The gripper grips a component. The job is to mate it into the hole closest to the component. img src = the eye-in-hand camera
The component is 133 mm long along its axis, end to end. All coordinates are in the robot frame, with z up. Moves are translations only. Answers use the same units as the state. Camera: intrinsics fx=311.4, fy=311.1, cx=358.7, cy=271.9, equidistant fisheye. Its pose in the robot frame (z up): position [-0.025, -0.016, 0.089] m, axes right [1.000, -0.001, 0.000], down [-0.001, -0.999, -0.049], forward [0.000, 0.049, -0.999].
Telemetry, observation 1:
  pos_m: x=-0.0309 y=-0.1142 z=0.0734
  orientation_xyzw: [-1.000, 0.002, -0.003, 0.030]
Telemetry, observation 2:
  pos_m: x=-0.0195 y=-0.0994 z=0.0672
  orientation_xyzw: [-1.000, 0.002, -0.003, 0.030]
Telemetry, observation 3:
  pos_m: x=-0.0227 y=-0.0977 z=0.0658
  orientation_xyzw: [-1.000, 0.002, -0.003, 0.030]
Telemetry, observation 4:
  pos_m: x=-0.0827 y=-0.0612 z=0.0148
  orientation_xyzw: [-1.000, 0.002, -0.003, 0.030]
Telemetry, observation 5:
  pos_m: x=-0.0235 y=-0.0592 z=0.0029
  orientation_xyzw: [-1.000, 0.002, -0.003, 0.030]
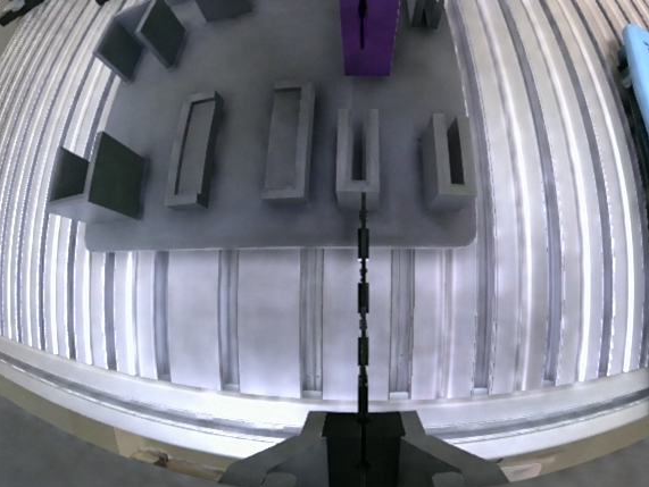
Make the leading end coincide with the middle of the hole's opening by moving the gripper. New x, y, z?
x=-0.0233 y=0.0197 z=0.0002

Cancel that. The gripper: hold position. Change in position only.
x=0.0000 y=0.0000 z=0.0000
